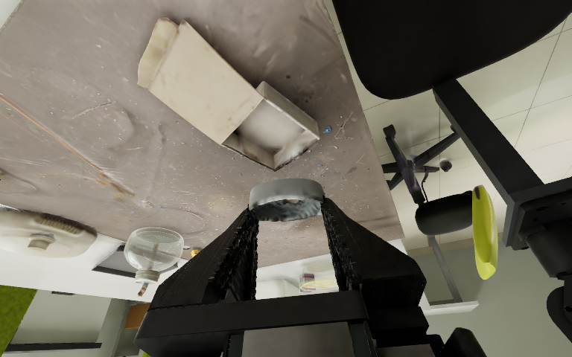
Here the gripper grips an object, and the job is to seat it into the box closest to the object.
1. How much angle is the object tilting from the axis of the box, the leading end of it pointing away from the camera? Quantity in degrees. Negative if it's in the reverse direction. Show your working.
If it were straight, the object would be seen about 58° from end-on
It's seen about 70° from end-on
Its rear end leans 70 - 58 = 12° away from the camera, so its leading end points towards the camera
=> -12
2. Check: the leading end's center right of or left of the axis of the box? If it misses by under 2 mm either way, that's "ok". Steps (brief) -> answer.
Leading end at (287, 192), box at (269, 141)
Gap along the axis ≈ 39.5 mm
Pushed straight in, it lands at (284, 148)
Its miss has a component of 14.5 px right
Scale that way ≈ 1.35 px/mm
Offset = 14.5 / 1.35 = 10.7 mm
=> right
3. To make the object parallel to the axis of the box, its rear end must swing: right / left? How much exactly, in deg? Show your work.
Leading end at (287, 192)
10 mm back along its center line: (288, 206)
If it were straight, that would be at (288, 205)
The difference has a component of 0.6 px right
At about 1.57 px/mm, that's 0.6 / 1.57 = 0.4 mm
Its rear end leans asin(0.4 / 10) = 2° that way, so its leading end points left
=> left, 2°
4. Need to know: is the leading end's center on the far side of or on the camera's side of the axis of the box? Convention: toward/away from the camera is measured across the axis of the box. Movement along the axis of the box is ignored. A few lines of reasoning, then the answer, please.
Leading end at (287, 192), box at (269, 141)
Gap along the axis ≈ 39.5 mm
Pushed straight in, it lands at (284, 148)
Its miss has a component of 7.4 px away from the camera
Scale that way ≈ 0.94 px/mm
Offset = 7.4 / 0.94 = 7.9 mm
=> far side
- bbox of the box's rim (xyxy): [220, 99, 319, 170]
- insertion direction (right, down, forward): [-0.05, -0.81, 0.58]
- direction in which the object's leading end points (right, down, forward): [-0.09, -0.91, 0.40]
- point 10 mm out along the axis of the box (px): (269, 151)
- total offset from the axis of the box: 13.3 mm
